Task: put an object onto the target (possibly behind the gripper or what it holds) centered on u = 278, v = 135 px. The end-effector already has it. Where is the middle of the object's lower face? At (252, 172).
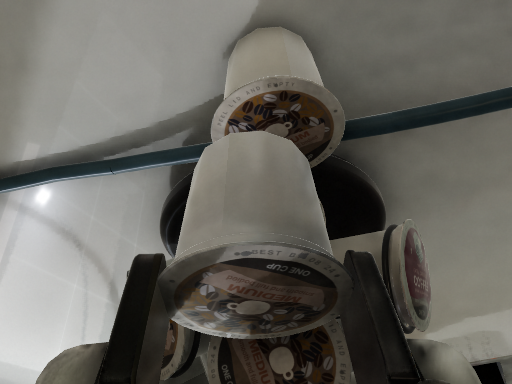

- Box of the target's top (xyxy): [211, 79, 345, 178]
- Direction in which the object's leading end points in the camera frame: [-0.02, -0.75, 0.66]
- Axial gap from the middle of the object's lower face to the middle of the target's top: 24.4 mm
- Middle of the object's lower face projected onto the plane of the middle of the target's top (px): (249, 122)
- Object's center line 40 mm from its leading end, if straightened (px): (258, 285)
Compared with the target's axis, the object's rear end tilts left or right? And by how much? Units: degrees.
Left, 1.2°
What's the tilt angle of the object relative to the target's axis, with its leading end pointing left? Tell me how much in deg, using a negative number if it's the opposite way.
-1.2
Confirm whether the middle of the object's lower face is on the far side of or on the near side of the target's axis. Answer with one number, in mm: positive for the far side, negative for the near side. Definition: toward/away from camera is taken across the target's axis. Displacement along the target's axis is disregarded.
-7.7
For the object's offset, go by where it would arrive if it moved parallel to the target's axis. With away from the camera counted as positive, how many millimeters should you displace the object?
7.7 mm
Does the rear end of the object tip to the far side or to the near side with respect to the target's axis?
Near side
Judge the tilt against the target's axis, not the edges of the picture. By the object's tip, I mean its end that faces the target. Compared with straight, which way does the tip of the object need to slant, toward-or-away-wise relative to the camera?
Toward the camera
